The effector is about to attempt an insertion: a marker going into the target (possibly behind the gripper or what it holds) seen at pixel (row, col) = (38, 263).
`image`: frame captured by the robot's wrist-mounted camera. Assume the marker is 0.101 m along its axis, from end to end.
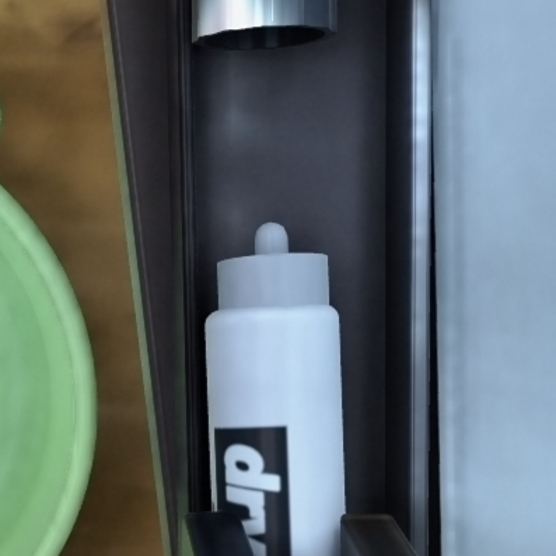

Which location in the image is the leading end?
(270, 222)

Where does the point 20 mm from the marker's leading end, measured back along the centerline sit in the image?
(275, 373)

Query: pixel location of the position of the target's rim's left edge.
(202, 42)

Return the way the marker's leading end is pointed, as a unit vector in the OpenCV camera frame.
[-0.04, -1.00, -0.05]

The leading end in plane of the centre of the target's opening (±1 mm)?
No

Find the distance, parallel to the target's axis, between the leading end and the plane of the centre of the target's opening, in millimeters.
23.7 mm

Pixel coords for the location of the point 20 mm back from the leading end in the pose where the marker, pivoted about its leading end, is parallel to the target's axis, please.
(271, 372)

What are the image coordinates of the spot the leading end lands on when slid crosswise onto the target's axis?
(265, 222)

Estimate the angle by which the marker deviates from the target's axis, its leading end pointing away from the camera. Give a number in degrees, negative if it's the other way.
6.2

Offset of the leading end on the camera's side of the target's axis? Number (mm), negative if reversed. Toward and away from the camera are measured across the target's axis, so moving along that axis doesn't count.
1.5

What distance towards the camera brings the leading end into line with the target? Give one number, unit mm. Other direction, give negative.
-1.5

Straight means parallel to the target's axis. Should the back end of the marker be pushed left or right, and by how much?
Left, 1.6°

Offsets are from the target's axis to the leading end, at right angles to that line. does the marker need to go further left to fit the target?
yes

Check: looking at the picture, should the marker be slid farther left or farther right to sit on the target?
Farther left

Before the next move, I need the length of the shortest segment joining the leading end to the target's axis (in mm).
1.7
